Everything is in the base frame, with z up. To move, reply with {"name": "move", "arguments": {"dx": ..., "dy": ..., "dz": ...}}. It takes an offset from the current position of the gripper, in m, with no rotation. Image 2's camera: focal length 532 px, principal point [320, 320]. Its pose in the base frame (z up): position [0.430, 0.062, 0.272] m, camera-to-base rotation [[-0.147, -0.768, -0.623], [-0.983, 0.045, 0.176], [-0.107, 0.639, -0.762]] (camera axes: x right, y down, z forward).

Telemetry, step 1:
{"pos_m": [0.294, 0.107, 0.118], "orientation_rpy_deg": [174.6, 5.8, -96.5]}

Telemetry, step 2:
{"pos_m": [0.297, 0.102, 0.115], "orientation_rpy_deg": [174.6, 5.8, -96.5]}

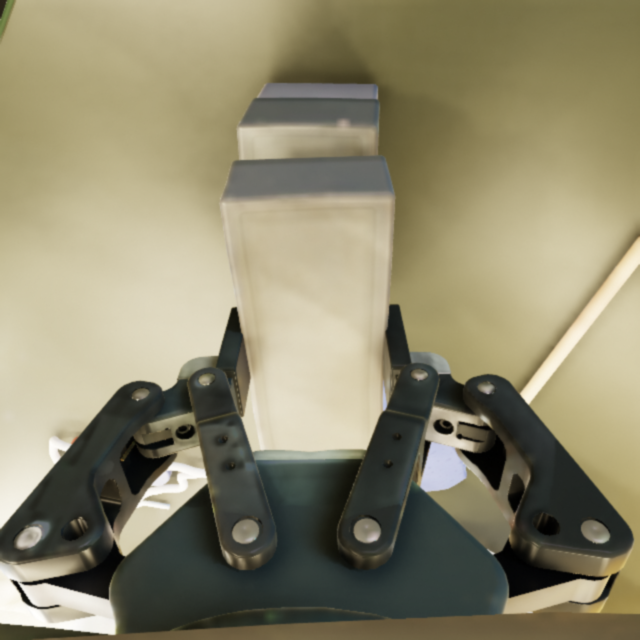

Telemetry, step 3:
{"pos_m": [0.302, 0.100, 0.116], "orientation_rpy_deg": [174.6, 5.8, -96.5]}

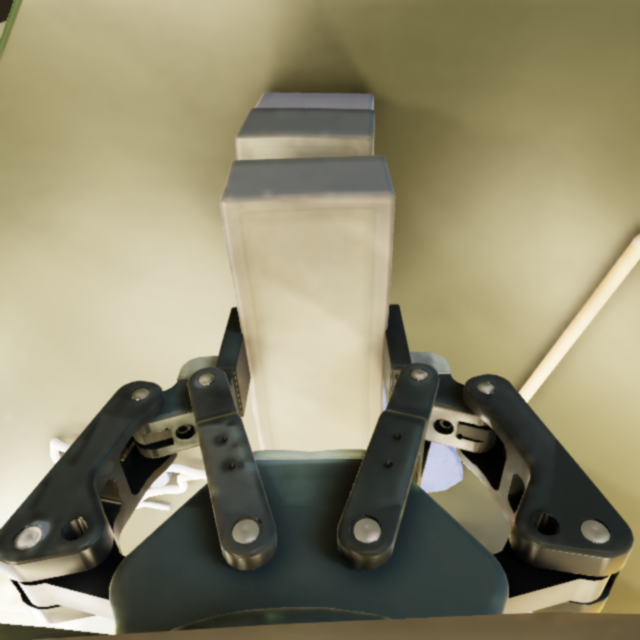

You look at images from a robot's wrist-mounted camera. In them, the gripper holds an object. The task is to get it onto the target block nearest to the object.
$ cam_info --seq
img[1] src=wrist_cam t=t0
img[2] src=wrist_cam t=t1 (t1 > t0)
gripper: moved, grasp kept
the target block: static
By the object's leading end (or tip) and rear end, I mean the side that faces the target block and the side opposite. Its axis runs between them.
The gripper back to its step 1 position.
{"name": "move", "arguments": {"dx": -0.008, "dy": 0.007, "dz": 0.002}}
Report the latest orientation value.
[174.6, 5.8, -96.5]
